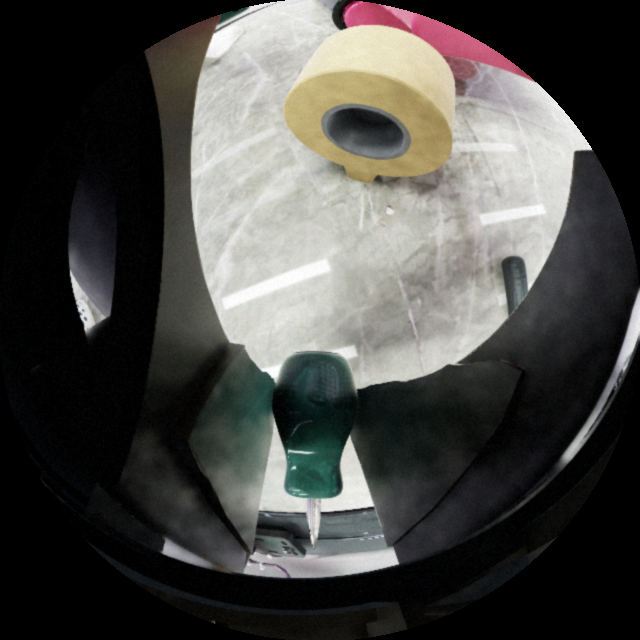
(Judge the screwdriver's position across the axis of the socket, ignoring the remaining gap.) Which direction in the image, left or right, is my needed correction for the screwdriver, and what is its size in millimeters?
Left, 6.8 mm
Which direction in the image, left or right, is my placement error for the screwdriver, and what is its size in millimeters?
Right, 6.8 mm
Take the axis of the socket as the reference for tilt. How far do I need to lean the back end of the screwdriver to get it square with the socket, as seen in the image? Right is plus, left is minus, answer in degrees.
-15°
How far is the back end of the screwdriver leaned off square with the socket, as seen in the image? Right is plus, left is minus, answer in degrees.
15°
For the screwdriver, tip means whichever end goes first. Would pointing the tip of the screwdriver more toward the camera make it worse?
No
